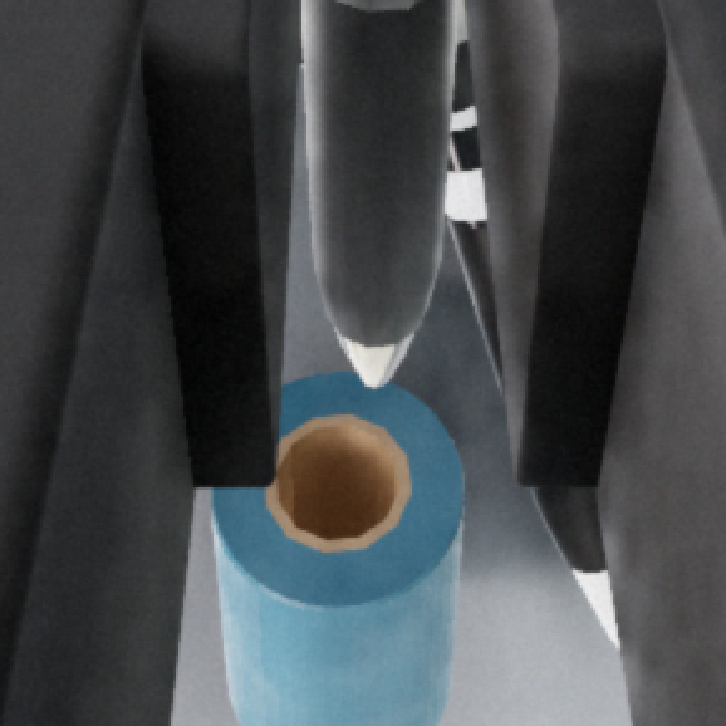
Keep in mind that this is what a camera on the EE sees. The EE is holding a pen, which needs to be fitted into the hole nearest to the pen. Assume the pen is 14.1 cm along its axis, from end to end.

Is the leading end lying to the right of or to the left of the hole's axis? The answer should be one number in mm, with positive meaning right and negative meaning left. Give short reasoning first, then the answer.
Leading end at (375, 377), hole at (337, 480)
Gap along the axis ≈ 15.8 mm
Pushed straight in, it lands at (374, 479)
Its miss has a component of 36.7 px right
Scale that way ≈ 9.97 px/mm
Offset = 36.7 / 9.97 = 3.7 mm
=> 3.7
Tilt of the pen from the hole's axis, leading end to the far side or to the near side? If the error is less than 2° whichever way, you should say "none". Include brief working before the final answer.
If it were straight, the pen would be seen about 37° from end-on
It's seen about 27° from end-on
Its tail end leans 37 - 27 = 10° to the near side, so its leading end points to the far side
=> Far side
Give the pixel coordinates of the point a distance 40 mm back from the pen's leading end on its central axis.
(377, 113)
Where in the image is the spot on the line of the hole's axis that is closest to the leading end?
(336, 378)
